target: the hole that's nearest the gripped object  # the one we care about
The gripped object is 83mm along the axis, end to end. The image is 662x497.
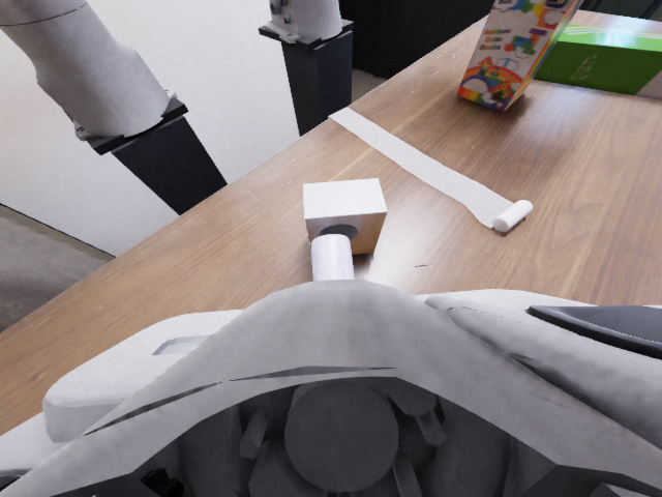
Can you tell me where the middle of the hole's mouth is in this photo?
(338, 234)
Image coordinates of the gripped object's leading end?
(330, 241)
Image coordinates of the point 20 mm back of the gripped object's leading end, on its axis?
(332, 261)
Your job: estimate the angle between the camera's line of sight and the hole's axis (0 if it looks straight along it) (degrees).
57.1
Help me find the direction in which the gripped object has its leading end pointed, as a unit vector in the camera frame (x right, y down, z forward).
[-0.09, -0.90, 0.42]
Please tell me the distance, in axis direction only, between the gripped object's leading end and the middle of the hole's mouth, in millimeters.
9.6
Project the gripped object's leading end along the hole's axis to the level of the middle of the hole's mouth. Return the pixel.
(329, 232)
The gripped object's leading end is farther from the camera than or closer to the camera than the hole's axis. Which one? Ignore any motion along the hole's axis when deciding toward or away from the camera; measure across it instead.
closer
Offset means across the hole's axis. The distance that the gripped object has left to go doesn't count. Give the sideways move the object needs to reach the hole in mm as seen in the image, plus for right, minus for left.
+8.4 mm
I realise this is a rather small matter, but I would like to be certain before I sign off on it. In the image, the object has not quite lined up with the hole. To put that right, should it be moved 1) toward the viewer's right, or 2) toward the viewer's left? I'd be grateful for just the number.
1
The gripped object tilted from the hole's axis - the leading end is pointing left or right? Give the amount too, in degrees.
0.5° right
